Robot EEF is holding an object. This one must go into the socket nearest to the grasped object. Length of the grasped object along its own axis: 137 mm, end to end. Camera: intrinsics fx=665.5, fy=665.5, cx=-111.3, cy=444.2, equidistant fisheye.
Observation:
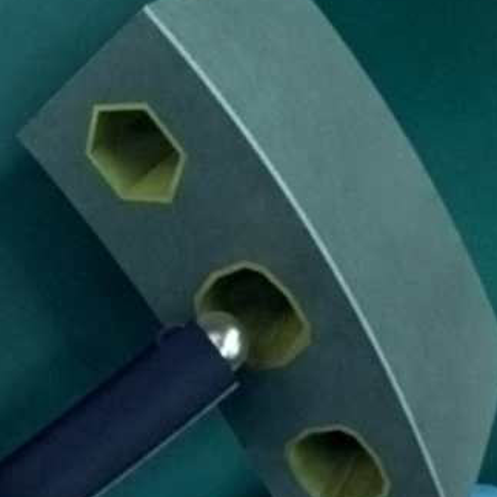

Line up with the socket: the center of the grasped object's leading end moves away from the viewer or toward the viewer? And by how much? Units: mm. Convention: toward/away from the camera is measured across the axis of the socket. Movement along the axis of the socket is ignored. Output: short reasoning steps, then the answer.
Leading end at (241, 324), socket at (250, 319)
Gap along the axis ≈ 2.1 mm
Pushed straight in, it lands at (248, 315)
Its miss has a component of 1.4 px toward the viewer
Scale that way ≈ 5.91 px/mm
Offset = 1.4 / 5.91 = 0.2 mm
Final answer: Away, 0.2 mm
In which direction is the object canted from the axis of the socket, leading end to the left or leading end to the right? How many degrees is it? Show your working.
Leading end at (241, 324)
20 mm back along its center line: (114, 427)
If it were straight, that would be at (157, 430)
The difference has a component of 38.5 px to the left
At about 9.1 px/mm, that's 38.5 / 9.1 = 4.2 mm
Its rear end leans asin(4.2 / 20) = 12° that way, so its leading end points to the right
Final answer: Right, 12°
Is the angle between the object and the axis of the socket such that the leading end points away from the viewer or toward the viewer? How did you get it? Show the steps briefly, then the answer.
If it were straight, the object would be seen about 44° from end-on
It's seen about 71° from end-on
Its rear end leans 71 - 44 = 27° away from the viewer, so its leading end points toward the viewer
Final answer: Toward
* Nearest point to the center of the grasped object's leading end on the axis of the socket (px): (243, 328)
